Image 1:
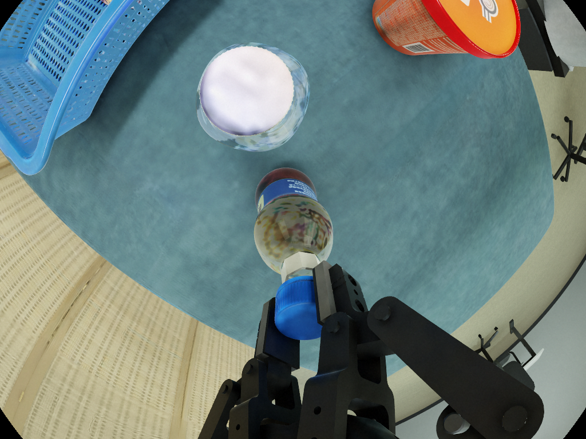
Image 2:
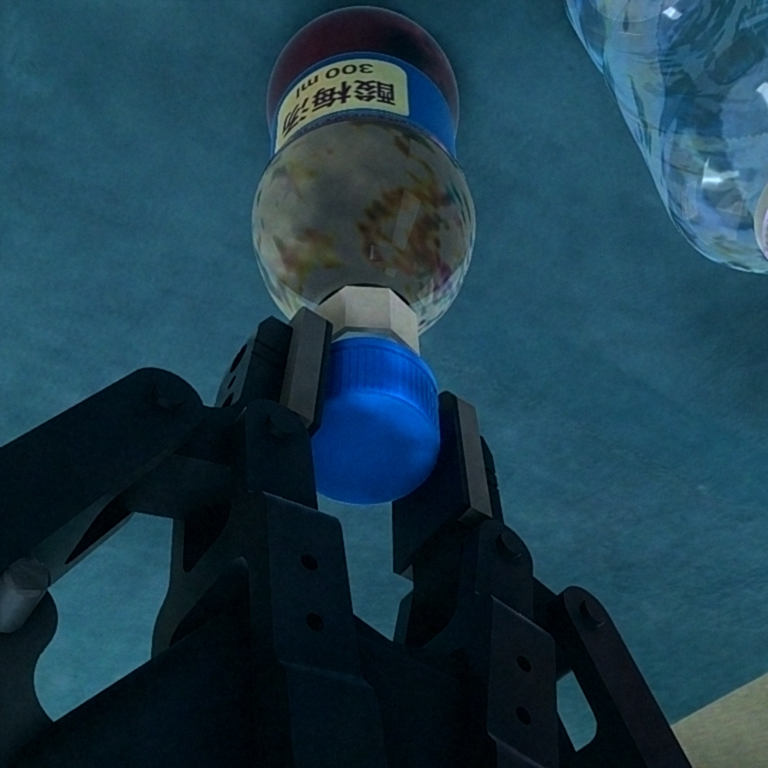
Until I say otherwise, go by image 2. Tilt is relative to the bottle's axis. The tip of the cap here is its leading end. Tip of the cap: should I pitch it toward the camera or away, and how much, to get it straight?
Toward, 6°
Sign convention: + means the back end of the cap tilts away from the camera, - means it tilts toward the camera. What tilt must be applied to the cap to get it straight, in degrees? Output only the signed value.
+6
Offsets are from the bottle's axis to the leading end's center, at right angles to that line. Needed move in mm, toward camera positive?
-1.6 mm
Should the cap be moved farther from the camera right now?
Yes
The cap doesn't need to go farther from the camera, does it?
Yes, it does.
